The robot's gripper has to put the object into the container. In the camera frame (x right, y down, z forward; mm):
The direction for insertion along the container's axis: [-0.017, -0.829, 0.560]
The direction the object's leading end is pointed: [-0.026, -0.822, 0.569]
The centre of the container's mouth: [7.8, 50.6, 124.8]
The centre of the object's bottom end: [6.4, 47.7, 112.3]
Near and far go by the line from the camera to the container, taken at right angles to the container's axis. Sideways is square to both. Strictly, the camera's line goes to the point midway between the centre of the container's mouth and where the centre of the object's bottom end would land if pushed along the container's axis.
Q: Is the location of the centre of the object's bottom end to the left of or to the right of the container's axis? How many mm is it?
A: left, 1 mm
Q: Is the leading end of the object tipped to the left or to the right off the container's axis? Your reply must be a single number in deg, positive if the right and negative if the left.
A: -0.6
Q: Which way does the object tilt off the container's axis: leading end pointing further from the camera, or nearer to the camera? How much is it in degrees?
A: further, 0.6 deg
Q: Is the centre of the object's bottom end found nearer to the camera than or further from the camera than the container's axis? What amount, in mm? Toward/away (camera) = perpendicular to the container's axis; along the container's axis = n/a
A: nearer, 12 mm
